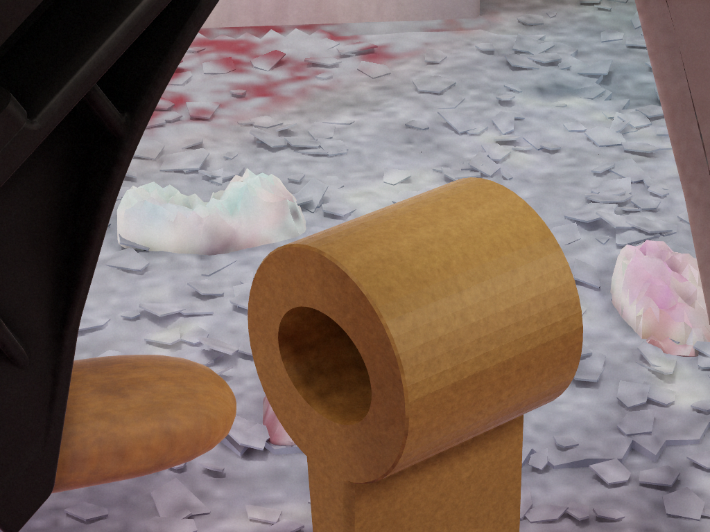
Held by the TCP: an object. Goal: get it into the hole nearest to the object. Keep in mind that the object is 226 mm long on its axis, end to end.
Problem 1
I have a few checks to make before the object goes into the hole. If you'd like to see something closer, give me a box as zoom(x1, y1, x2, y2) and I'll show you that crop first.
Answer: zoom(70, 112, 490, 532)
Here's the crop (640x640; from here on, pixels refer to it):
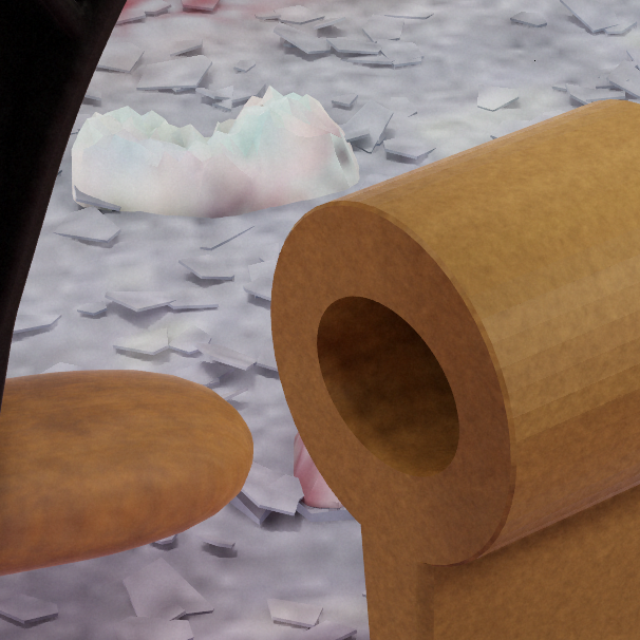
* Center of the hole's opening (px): [386, 386]
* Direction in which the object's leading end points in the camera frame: [0.76, -0.10, 0.64]
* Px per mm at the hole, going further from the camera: 3.9
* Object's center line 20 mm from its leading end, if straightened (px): [116, 487]
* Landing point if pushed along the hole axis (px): [394, 372]

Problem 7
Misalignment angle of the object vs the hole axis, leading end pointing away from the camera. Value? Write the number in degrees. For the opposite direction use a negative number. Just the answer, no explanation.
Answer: 7

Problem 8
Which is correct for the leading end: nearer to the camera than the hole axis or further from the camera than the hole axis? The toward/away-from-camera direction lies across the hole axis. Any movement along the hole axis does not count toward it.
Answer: Nearer

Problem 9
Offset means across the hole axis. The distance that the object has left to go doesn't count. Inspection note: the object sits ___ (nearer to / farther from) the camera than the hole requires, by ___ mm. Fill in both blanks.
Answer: Nearer to, 3.3 mm

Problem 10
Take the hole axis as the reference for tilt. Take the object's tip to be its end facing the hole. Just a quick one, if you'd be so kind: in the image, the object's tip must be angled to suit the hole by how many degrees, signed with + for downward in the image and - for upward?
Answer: -10°

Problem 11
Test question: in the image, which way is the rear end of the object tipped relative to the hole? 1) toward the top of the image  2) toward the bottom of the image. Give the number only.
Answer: 1
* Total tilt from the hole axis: 12 degrees
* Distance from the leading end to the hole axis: 3.5 mm
